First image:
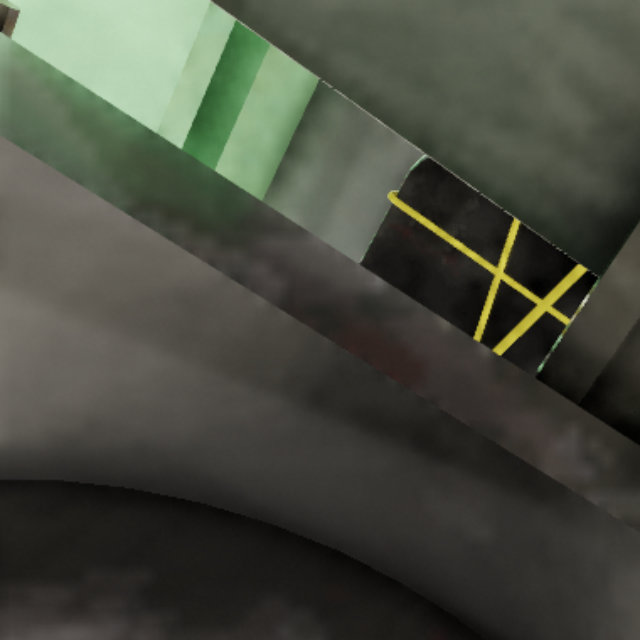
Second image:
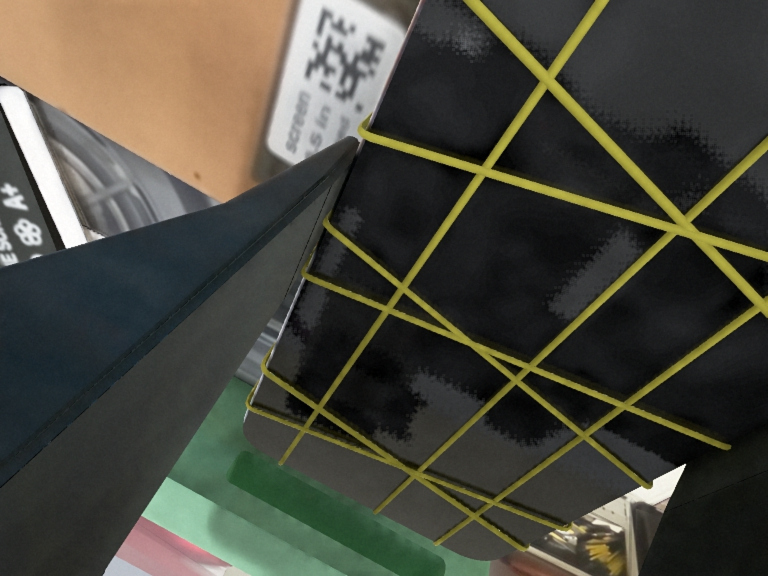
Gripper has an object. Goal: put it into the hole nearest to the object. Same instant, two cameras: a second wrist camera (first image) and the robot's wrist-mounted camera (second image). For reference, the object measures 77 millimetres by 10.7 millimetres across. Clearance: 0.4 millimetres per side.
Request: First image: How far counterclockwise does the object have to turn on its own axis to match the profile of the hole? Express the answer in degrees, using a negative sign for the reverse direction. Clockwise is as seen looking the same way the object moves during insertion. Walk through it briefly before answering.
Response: Across its leading end, its midline runs from (265, 431) to (413, 155)
Matched to the hole, that would run from (262, 433) to (415, 155)
So it's rolled about 2° counterclockwise
Answer: -2

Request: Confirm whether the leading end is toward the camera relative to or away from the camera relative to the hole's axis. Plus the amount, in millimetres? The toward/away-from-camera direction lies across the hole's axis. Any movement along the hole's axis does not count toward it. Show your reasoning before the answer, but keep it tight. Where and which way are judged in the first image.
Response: The first image: leading end at (334, 303), hole at (177, 210)
The second image: leading end at (364, 492), hole at (338, 520)
Let g be the gap along the axis, d the offset away from the first image's camera, and s the offset downward in the first image
s ≈ -0.2 mm
In the first image it looks 26.9 mm out along the axis: 0.89 g + 0.45 d = 26.9
In the second image it looks 9.7 mm out along the axis: 0.41 g + 0.91 d = 9.7
Solving: g = 32.2 mm, d = -3.8 mm
Answer: 3.8 mm toward

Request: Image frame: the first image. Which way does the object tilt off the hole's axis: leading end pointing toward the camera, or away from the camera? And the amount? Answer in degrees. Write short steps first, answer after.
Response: If it were straight, the object would be seen about 74° from end-on
It's seen about 76° from end-on
Its back end leans 76 - 74 = 2° away from the camera, so its leading end points toward the camera
Answer: 2° toward

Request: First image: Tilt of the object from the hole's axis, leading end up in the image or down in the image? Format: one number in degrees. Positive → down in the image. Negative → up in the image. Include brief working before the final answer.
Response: Leading end at (334, 303)
10 mm back along its center line: (383, 333)
If it were straight, that would be at (383, 332)
The difference has a component of 0.5 px down in the image
At about 5.34 px/mm, that's 0.5 / 5.34 = 0.1 mm
Its back end leans asin(0.1 / 10) = 1° that way, so its leading end points up in the image
Answer: -1

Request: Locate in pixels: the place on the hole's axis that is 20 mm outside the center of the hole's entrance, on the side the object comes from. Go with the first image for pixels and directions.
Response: (279, 271)

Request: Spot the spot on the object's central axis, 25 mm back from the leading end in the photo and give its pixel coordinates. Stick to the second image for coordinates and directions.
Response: (403, 452)

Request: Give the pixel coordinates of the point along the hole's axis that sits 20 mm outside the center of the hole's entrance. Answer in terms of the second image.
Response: (359, 498)

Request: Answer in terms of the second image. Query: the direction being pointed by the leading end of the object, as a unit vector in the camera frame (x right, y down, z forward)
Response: [-0.39, 0.65, 0.65]

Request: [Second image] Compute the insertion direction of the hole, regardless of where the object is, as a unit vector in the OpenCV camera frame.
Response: [-0.37, 0.65, 0.66]

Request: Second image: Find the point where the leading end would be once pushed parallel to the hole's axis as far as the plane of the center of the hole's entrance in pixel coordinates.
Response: (329, 529)

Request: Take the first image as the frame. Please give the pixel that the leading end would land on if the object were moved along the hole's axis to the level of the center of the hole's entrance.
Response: (166, 202)

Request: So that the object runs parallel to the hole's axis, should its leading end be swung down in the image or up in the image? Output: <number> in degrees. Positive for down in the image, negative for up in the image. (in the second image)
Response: -1
